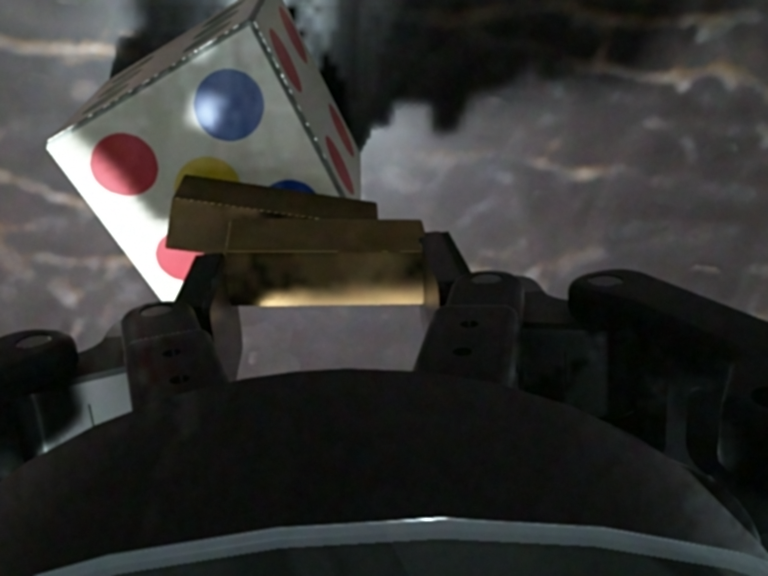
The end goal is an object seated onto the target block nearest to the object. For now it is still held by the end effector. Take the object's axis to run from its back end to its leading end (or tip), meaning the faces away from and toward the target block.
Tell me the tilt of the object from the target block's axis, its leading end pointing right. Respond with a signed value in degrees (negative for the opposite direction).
-4
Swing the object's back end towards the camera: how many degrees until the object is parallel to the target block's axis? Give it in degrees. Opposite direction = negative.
3
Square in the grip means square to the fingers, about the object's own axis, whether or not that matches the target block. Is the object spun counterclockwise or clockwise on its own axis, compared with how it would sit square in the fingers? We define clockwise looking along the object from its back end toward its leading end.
Clockwise
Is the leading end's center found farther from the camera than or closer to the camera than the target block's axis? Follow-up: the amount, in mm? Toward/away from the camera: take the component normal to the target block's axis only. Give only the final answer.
2.1 mm closer
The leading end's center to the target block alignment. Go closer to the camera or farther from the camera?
Farther
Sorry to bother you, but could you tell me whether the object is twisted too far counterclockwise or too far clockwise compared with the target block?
Counterclockwise
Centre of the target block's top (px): (272, 237)
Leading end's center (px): (324, 244)
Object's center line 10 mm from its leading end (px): (326, 267)
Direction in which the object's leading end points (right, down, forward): [-0.09, -0.52, 0.85]
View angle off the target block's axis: 25°
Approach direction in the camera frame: [-0.03, -0.47, 0.88]
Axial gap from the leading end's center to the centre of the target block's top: 4.8 mm
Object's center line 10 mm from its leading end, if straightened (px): (323, 265)
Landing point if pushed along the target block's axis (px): (325, 235)
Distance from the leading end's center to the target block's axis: 11.8 mm
